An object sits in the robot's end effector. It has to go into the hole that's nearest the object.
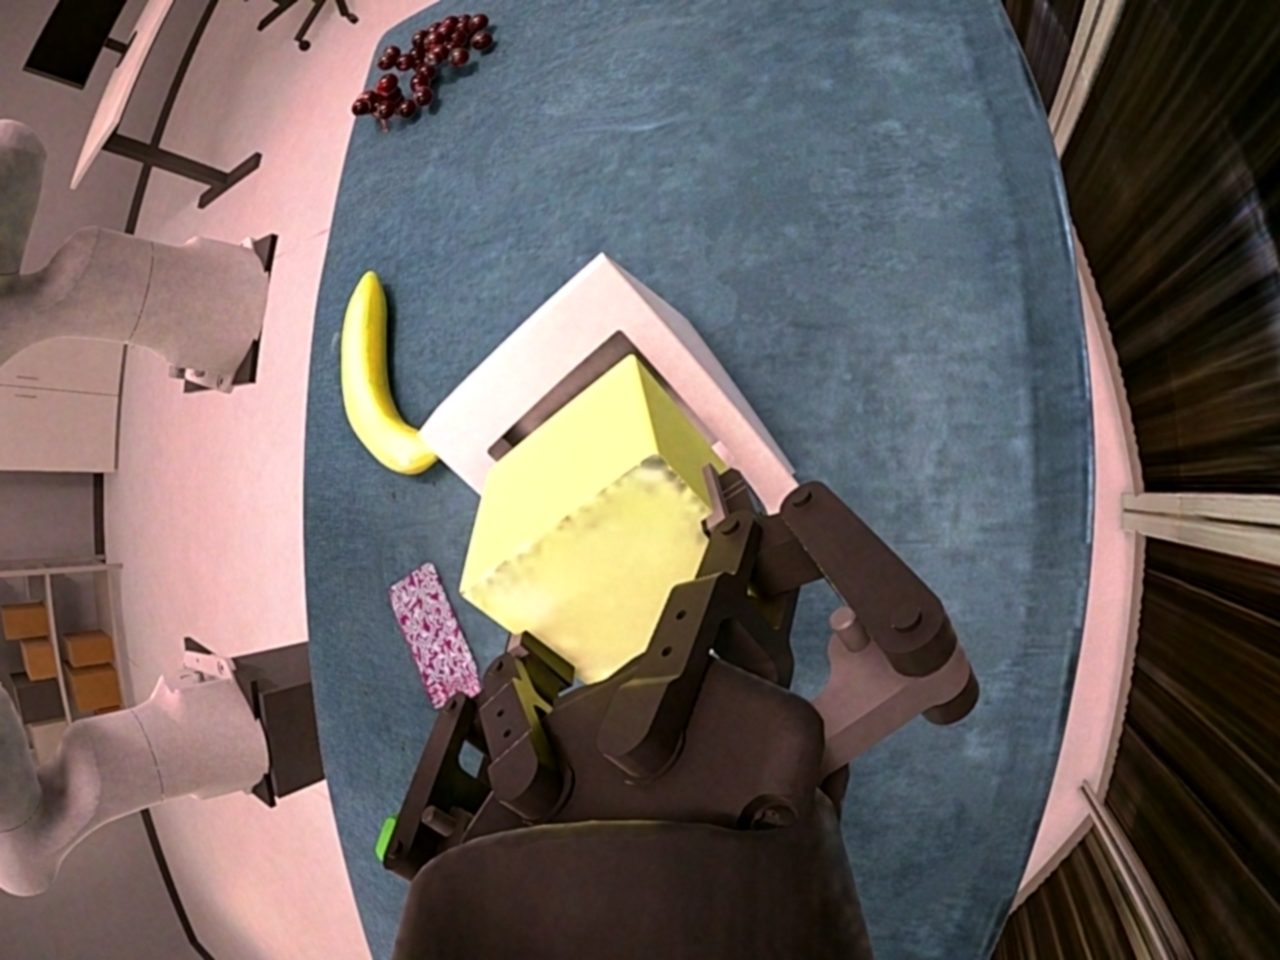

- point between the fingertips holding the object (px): [631, 548]
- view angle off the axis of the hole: 22°
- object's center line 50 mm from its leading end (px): [626, 560]
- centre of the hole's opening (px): [611, 454]
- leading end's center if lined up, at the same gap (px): [613, 468]
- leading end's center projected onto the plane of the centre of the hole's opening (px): [615, 462]

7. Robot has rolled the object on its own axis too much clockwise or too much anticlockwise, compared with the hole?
clockwise

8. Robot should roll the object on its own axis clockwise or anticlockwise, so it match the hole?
anticlockwise

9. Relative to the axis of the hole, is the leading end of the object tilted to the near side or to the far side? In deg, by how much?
near side, 7°

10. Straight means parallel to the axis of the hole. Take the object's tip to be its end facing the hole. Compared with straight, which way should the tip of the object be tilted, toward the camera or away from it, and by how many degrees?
Away from the camera, 7°

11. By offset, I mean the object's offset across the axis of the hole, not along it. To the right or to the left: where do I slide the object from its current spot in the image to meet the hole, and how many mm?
To the left, 1.2 mm

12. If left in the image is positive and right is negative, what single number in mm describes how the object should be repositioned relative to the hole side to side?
+1.2 mm
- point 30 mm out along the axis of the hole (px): [615, 486]
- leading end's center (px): [617, 476]
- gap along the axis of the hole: 13.7 mm
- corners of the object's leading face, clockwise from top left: [486, 468], [632, 352], [742, 483], [605, 575]
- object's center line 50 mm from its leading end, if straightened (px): [625, 543]
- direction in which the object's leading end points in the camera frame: [-0.09, -0.52, 0.85]

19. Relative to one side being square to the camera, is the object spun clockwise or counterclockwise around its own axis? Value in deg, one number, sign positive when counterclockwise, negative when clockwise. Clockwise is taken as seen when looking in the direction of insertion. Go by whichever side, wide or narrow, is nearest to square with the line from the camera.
34
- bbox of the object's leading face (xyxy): [486, 352, 742, 575]
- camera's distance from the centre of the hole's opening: 23.3 cm

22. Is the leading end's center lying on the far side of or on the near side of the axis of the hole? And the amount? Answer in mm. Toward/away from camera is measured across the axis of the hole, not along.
far side, 3.4 mm

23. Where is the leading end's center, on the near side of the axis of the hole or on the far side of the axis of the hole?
far side
